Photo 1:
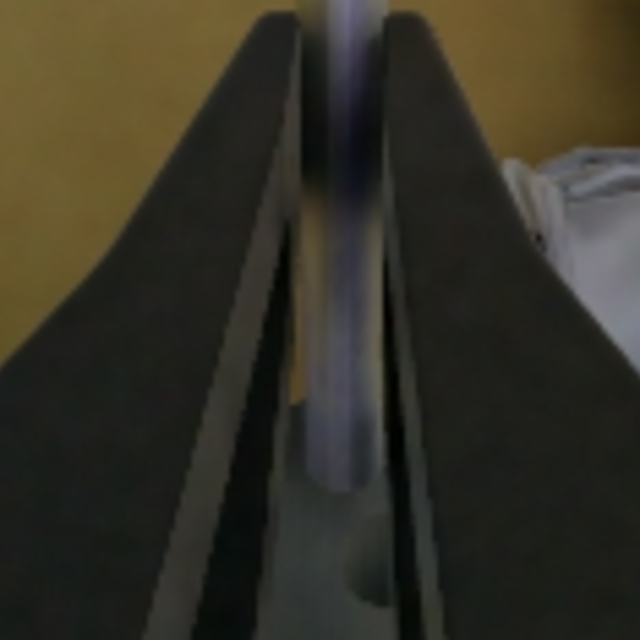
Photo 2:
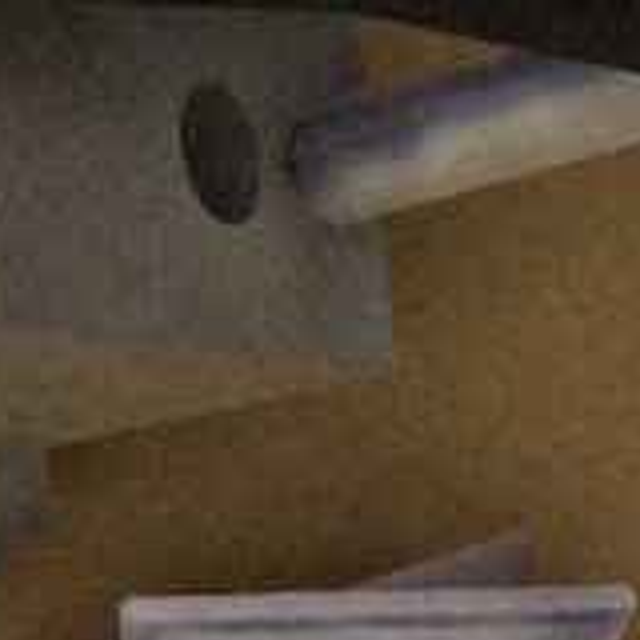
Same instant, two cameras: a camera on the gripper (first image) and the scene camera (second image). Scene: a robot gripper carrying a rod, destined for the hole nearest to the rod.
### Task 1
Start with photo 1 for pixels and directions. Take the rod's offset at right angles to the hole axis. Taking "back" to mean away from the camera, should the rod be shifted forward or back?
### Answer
forward

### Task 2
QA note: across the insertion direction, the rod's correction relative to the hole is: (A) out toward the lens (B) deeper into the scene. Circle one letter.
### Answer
A

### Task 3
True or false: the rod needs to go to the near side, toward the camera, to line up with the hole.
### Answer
True

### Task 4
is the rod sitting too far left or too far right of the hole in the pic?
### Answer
too far left

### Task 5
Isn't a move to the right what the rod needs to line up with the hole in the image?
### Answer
Yes

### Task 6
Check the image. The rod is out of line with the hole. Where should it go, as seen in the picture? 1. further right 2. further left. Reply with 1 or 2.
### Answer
1
